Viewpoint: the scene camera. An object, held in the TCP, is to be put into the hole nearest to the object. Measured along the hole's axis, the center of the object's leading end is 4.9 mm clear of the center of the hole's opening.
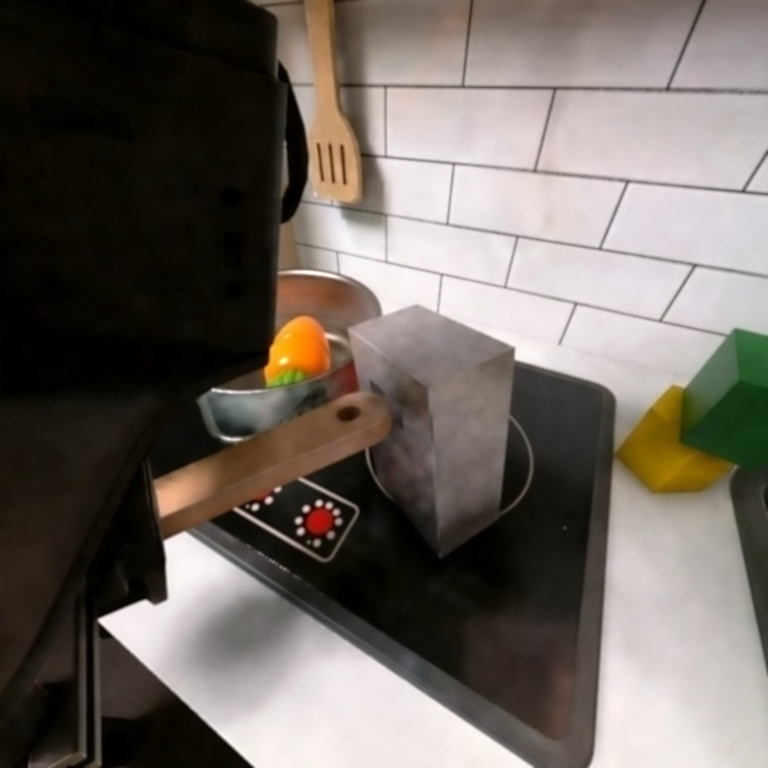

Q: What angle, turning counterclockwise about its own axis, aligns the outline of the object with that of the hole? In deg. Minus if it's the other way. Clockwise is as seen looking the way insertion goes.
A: -1
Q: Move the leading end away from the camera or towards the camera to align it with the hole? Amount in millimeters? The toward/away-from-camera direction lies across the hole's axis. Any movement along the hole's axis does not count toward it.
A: away, 12.0 mm
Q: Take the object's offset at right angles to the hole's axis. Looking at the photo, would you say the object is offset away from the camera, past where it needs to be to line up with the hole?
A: No
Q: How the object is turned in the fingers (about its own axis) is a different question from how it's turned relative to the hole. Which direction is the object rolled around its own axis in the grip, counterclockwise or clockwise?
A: counterclockwise
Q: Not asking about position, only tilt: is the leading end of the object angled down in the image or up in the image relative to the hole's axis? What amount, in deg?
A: 0 degrees
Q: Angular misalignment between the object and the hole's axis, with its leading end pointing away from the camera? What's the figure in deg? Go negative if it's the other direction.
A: 1
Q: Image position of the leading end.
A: (385, 406)
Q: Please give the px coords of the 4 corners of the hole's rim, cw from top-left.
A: (368, 378), (401, 406), (404, 431), (372, 400)
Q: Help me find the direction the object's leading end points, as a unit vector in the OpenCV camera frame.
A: [0.86, -0.36, 0.37]
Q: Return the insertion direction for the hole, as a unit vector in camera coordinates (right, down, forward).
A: [0.86, -0.37, 0.36]
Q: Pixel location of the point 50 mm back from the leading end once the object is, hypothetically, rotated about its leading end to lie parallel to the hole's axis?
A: (229, 478)
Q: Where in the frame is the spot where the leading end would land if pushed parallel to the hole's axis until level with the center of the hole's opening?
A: (398, 400)
